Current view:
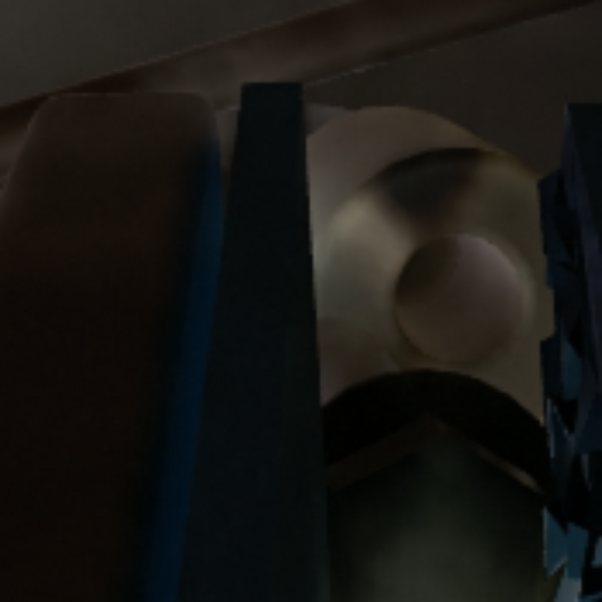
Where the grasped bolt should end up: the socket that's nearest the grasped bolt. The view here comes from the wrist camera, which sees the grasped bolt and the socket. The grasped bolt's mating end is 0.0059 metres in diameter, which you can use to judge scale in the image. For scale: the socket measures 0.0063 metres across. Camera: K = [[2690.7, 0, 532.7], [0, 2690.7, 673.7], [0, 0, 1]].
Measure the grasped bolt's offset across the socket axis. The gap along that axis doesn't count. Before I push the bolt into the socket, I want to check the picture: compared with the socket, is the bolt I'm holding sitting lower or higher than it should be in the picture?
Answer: lower
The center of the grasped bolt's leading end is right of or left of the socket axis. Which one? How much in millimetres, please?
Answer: 7 mm left
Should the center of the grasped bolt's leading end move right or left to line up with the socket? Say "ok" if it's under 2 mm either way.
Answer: Right
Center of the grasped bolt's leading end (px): [328, 374]
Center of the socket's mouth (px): [460, 300]
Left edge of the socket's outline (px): [395, 302]
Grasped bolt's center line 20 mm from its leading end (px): [375, 452]
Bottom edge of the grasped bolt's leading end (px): [329, 433]
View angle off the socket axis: 12°
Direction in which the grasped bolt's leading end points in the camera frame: [-0.17, -0.28, 0.95]
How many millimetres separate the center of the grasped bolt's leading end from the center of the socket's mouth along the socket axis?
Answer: Unclear from nearly end-on: roughly 0 to 11 mm. A look from the side would help.
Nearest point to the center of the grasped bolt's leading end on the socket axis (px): [460, 301]
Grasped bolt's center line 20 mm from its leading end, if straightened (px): [376, 454]
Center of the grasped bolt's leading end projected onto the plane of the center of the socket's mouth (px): [327, 373]
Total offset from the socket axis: 8 mm
